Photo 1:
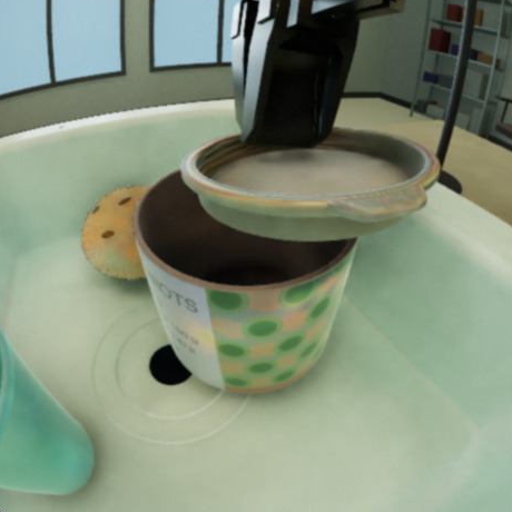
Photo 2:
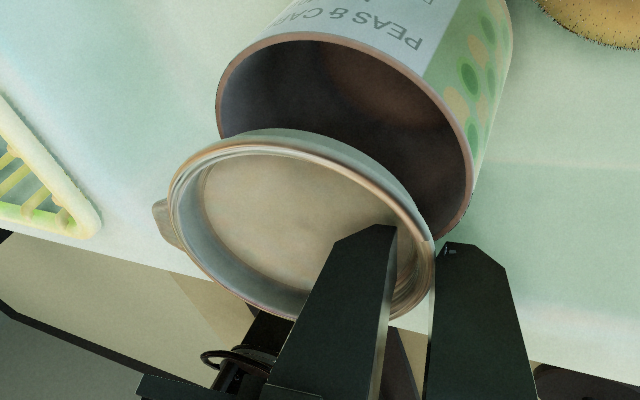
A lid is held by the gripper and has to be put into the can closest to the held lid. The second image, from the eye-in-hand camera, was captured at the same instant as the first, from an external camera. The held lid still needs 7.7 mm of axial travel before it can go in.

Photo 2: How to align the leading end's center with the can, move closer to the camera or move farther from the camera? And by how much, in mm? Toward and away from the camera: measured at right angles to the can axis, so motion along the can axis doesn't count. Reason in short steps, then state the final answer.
Photo 2: leading end at (305, 224), can at (333, 163)
Photo 1: leading end at (310, 182), can at (246, 203)
Let g be the gap along the axis, d the offset away from photo 2's camera, and s the offset to the right in photo 2
s ≈ 1.7 mm
In photo 2 it looks 16.8 mm out along the axis: 0.74 g + 0.67 d - 0.01 s = 16.8
In photo 1 it looks 16.7 mm across the axis (right is positive): 0.98 d + 0.18 s = 16.7
Solving: g = 7.6 mm, d = 16.7 mm
Answer: Closer, 16.7 mm

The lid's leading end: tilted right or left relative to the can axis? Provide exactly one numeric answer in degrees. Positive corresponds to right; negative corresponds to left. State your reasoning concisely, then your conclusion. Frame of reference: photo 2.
Leading end at (305, 224)
10 mm back along its center line: (293, 255)
If it were straight, that would be at (287, 255)
The difference has a component of 5.0 px right
At about 4.23 px/mm, that's 5.0 / 4.23 = 1.2 mm
Its tail end leans asin(1.2 / 10) = 7° that way, so its leading end points left
Answer: -7

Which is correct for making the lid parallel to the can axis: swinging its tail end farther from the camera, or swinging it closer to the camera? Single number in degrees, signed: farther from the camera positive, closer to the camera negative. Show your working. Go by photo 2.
Leading end at (305, 224)
10 mm back along its center line: (293, 255)
If it were straight, that would be at (287, 255)
The difference has a component of 2.4 px closer to the camera
At about 2.06 px/mm, that's 2.4 / 2.06 = 1.2 mm
Its tail end leans asin(1.2 / 10) = 7° that way, so its leading end points farther from the camera
Answer: 7
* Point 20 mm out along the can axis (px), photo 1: (248, 134)
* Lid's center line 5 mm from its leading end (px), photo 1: (310, 164)
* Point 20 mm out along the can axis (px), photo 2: (295, 225)
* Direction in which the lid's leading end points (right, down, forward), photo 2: [0.26, -0.68, 0.69]
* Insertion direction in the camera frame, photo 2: [0.40, -0.69, 0.60]
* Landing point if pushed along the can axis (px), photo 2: (317, 203)
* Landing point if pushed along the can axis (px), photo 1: (307, 206)

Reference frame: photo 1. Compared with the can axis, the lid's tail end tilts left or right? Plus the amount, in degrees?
Left, 6°

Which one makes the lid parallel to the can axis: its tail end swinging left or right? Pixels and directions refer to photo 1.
Right
